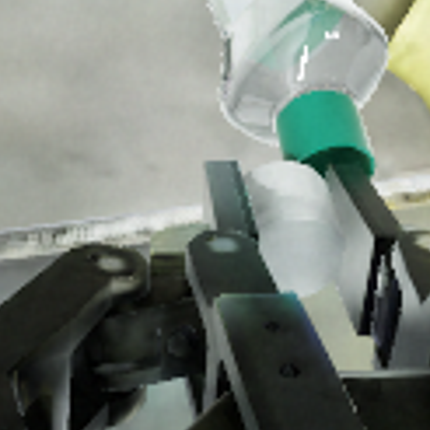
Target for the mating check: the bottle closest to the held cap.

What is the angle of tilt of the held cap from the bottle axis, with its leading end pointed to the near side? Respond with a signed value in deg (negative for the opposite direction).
-13
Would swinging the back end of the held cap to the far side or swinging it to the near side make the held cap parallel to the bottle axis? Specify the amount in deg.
13 degrees to the far side
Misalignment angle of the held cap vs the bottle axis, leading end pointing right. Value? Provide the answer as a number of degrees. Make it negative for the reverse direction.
-2
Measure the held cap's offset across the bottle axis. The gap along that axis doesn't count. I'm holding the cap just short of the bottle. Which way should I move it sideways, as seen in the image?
Right.
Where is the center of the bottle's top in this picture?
(332, 173)
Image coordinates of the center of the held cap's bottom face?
(277, 203)
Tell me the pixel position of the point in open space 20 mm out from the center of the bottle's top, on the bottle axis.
(352, 248)
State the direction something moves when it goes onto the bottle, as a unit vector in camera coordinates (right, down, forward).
[-0.06, -0.78, 0.62]
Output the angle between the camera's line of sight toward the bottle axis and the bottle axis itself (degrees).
53
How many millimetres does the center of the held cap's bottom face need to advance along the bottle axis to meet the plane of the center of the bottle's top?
4.9 mm
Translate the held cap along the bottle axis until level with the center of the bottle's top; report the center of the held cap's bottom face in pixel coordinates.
(274, 186)
